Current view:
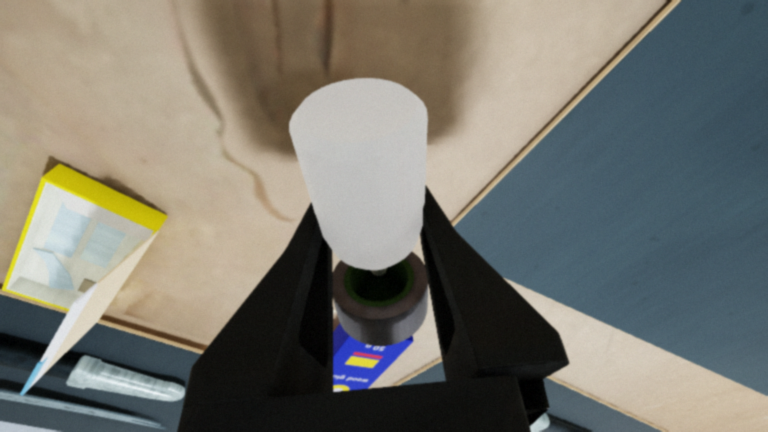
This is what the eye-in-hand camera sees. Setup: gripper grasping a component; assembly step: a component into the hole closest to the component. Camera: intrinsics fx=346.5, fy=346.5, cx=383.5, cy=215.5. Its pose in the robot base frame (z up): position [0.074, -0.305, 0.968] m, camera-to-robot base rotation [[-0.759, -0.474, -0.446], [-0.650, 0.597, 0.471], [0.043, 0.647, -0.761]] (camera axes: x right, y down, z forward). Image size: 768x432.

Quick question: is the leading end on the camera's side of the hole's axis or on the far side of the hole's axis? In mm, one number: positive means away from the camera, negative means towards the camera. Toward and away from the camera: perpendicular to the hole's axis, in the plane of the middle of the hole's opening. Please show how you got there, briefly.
Leading end at [378, 269], hole at [378, 277]
Gap along the axis ≈ 0.5 mm
Pushed straight in, it lands at [379, 269]
Its miss has a component of 7.1 px away from the camera
Scale that way ≈ 1.7 px/mm
Offset = 7.1 / 1.7 = 4.2 mm
Final answer: +4.2

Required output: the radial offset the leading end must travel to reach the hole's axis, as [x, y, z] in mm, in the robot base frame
[0.1, 0.1, 4.2]

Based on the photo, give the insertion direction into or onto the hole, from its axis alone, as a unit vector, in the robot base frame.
[-0.70, 0.71, 0.00]

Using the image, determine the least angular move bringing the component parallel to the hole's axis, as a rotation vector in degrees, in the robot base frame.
[5, 5, 0]

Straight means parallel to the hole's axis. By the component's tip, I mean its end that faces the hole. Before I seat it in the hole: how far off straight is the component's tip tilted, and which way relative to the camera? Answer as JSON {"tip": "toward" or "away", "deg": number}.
{"tip": "away", "deg": 7}

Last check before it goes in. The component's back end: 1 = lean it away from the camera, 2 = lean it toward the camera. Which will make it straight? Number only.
1

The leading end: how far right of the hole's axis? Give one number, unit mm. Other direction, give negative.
+0.4
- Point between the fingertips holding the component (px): [371, 197]
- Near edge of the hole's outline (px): [381, 301]
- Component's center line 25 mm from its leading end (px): [374, 234]
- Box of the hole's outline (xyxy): [349, 255, 408, 301]
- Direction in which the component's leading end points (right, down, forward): [0.06, 0.67, 0.74]
